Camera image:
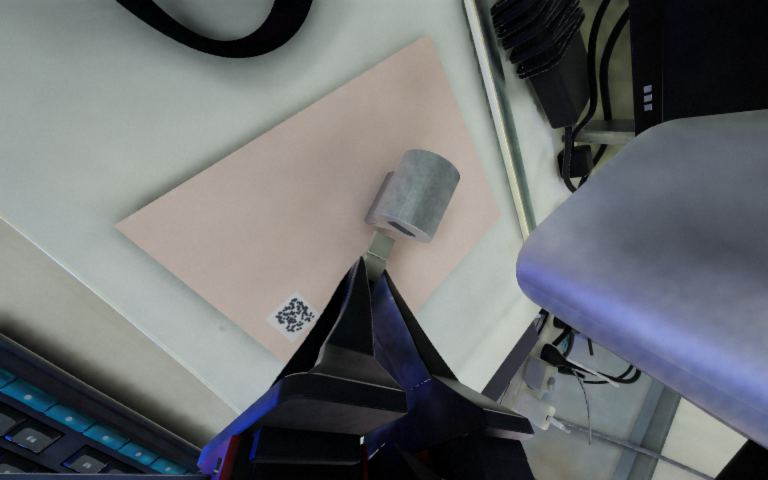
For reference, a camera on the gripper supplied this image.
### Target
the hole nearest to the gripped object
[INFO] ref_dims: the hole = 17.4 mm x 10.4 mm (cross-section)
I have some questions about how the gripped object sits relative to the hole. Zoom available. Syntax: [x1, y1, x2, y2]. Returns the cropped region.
[340, 190, 450, 300]
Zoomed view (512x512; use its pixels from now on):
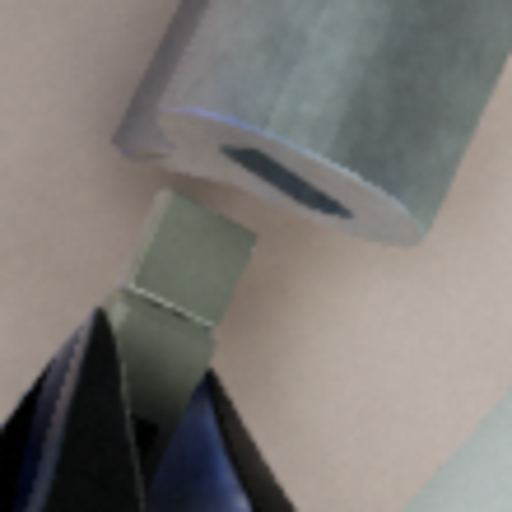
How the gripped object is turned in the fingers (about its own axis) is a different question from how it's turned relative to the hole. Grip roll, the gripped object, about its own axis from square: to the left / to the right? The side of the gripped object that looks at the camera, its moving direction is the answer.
Left
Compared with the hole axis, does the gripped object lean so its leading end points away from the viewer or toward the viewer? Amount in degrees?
Away, 1 degree
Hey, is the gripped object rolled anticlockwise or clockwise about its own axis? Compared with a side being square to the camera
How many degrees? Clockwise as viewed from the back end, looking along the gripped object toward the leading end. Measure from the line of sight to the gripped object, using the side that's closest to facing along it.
Clockwise, 19 degrees
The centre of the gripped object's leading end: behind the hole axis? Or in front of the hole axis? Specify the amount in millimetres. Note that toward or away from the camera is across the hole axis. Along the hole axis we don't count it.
Unclear from this view: somewhere between 4.0 mm in front and 7.0 mm behind. I'd look again from closer, or from another side.
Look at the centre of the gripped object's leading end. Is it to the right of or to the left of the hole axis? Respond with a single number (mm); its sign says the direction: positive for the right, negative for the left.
-6.4
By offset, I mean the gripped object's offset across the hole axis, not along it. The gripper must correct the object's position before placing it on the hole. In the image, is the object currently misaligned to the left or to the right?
To the left
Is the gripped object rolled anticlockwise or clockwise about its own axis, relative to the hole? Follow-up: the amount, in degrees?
Anticlockwise, 12 degrees
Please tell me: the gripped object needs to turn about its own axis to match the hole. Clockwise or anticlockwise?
Clockwise
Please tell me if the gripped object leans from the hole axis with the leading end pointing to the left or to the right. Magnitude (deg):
Left, 1 degree
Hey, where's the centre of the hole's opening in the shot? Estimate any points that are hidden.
(287, 182)
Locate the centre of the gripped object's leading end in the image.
(209, 211)
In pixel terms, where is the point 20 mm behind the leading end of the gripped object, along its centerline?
(135, 373)
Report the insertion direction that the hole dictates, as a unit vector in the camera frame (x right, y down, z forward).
[0.43, -0.89, 0.13]
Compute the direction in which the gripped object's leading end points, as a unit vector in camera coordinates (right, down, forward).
[0.41, -0.90, 0.14]
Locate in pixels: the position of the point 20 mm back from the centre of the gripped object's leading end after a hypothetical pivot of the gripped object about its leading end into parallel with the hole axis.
(132, 372)
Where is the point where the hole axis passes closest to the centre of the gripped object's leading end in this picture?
(261, 236)
